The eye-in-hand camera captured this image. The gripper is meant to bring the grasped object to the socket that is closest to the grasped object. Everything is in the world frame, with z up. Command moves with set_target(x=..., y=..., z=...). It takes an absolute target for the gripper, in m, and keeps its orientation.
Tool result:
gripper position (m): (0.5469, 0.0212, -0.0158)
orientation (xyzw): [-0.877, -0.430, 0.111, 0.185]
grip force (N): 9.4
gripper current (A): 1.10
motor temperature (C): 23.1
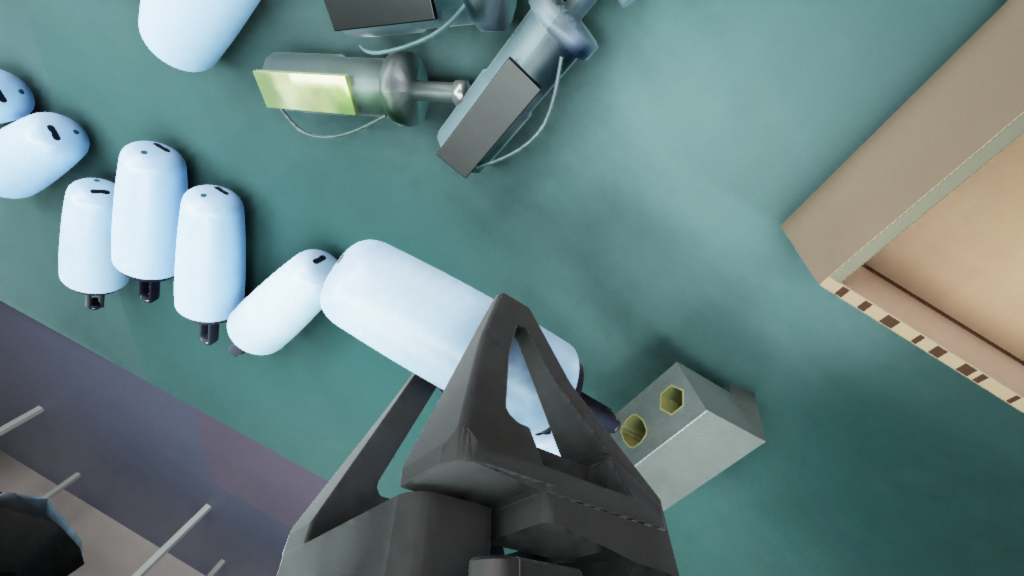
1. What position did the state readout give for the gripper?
(0.5469, 0.0212, -0.0158)
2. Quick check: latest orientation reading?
[-0.877, -0.430, 0.111, 0.185]
